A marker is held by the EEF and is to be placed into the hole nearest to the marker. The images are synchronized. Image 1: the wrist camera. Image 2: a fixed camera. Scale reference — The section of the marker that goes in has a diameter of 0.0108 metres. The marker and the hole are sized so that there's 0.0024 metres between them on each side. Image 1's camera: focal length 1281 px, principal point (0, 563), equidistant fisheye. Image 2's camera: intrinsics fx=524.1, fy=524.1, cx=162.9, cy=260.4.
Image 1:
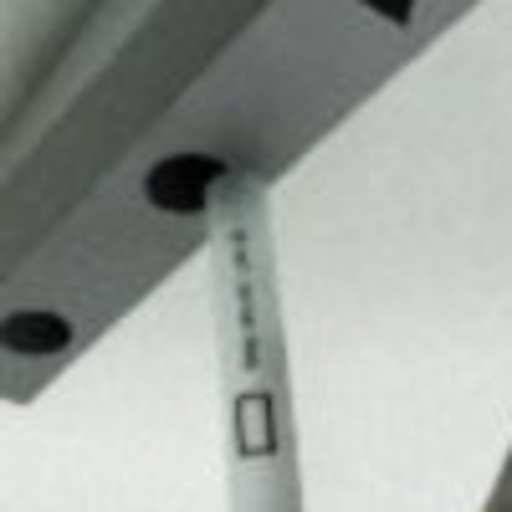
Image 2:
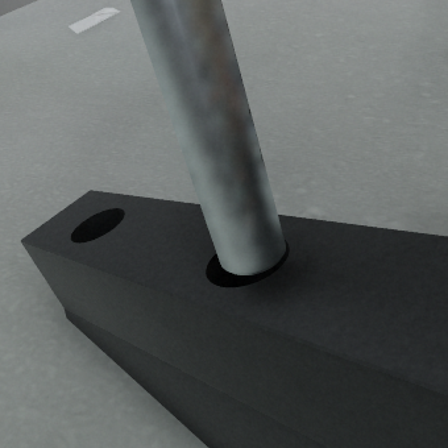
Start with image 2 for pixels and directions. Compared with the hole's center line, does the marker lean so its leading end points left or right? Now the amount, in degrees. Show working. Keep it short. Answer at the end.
Leading end at (253, 258)
30 mm back along its center line: (199, 76)
If it were straight, that would be at (184, 82)
The difference has a component of 15.6 px right
At about 7.59 px/mm, that's 15.6 / 7.59 = 2.1 mm
Its back end leans asin(2.1 / 30) = 4° that way, so its leading end points left
Answer: left, 4°
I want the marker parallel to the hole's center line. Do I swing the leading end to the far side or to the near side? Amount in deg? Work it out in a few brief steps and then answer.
Leading end at (253, 258)
30 mm back along its center line: (199, 76)
If it were straight, that would be at (184, 82)
The difference has a component of 0.4 px to the near side
At about 1.65 px/mm, that's 0.4 / 1.65 = 0.2 mm
Its back end leans asin(0.2 / 30) = 0° that way
Answer: 0°
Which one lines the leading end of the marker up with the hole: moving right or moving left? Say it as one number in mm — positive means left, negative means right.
1.2
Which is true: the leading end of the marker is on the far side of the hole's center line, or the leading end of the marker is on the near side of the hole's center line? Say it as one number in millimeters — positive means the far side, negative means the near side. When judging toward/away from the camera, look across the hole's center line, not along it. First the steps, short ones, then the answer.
Image 2: leading end at (253, 258), hole at (246, 259)
Image 1: leading end at (235, 189), hole at (188, 184)
Let g be the gap along the axis, d the offset away from image 2's camera, and s the offset to the right in image 2
s ≈ 1.2 mm
In image 2 it looks -0.3 mm out along the axis: 0.85 g + 0.53 d = -0.3
In image 1 it looks 8.0 mm across the axis (right is positive): -0.98 d - 0.22 s = 8.0
Solving: g = 4.9 mm, d = -8.4 mm
Answer: -8.4
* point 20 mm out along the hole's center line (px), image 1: (196, 272)
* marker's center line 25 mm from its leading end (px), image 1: (247, 298)
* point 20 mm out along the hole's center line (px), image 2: (207, 162)
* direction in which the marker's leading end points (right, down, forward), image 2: [0.33, 0.81, 0.49]
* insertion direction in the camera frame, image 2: [0.39, 0.79, 0.48]
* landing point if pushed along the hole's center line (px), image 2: (263, 281)
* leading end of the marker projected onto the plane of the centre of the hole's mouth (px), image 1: (232, 169)
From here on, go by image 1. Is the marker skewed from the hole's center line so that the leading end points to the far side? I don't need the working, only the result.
yes
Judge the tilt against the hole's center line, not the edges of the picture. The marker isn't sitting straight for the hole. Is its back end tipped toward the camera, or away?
Toward
